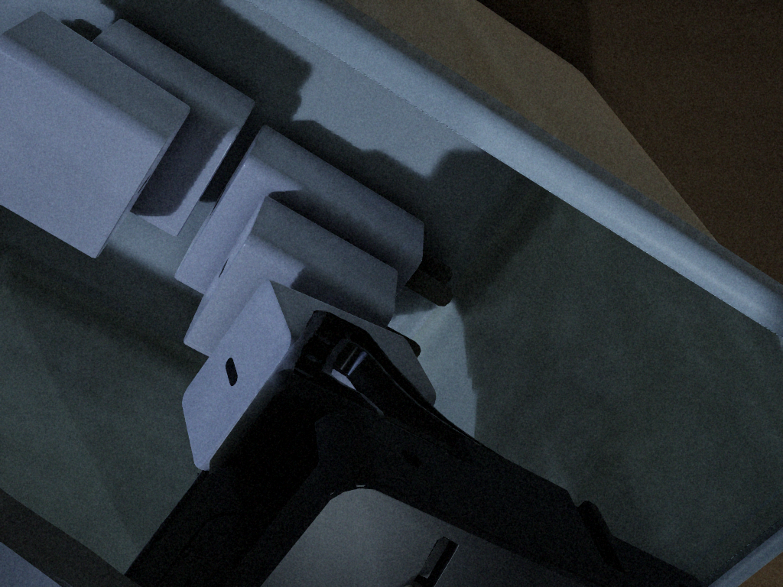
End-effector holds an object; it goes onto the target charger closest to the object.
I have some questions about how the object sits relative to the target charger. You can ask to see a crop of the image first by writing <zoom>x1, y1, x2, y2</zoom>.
<zoom>50, 107, 530, 587</zoom>
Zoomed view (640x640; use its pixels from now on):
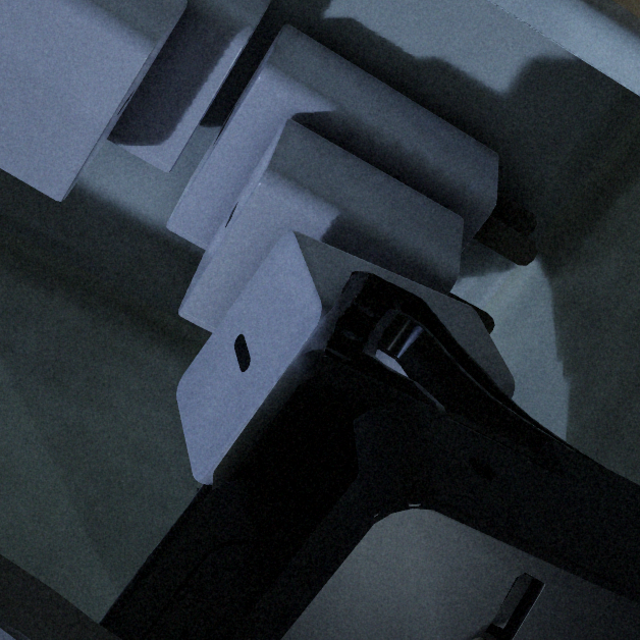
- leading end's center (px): [326, 342]
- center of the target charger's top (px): [314, 301]
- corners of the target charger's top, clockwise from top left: [261, 174], [458, 284], [360, 413], [174, 317]
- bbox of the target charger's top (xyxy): [174, 174, 458, 413]
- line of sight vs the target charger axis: 35°
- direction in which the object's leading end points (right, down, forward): [-0.32, -0.56, 0.76]
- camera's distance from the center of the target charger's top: 22.8 cm
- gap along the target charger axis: 14 mm
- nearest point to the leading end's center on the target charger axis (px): [302, 343]
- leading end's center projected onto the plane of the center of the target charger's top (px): [337, 300]
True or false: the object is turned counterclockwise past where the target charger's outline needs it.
False
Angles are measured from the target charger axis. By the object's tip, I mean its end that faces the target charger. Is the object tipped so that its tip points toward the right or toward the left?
Its tip points toward the left.
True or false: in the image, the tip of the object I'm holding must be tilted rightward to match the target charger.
True
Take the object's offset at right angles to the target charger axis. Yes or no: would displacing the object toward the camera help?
No
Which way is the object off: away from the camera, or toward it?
toward
